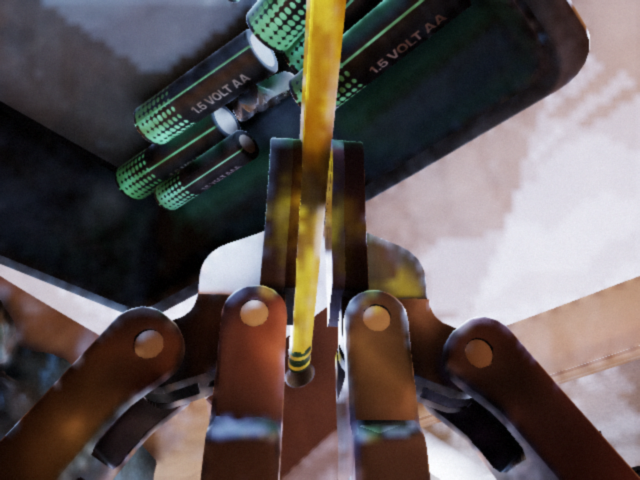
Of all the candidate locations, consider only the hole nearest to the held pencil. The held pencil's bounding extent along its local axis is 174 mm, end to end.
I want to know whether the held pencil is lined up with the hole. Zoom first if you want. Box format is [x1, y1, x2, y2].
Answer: [250, 300, 370, 420]
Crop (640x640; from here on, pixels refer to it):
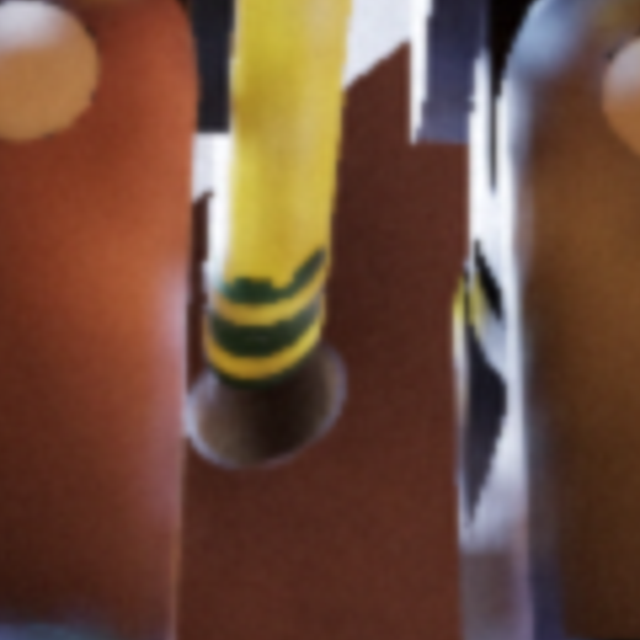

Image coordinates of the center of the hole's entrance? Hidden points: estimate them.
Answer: (266, 398)

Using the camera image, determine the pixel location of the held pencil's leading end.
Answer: (266, 351)

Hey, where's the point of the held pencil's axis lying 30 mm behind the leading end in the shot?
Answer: (285, 91)

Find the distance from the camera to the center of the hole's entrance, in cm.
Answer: 22.6 cm

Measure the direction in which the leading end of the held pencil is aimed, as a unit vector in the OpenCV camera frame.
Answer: [-0.06, 0.66, 0.75]

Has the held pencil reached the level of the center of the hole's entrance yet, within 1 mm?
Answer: no

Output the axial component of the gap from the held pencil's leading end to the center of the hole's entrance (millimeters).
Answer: 9 mm

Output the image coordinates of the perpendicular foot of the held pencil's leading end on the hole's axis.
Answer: (270, 327)

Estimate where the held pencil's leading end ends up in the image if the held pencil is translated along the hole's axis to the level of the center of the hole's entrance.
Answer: (261, 422)

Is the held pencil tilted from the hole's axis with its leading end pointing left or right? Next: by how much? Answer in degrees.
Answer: 0°

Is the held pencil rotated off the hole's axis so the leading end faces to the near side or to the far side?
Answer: far side

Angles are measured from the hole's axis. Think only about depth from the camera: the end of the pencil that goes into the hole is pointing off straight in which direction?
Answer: Away from the camera
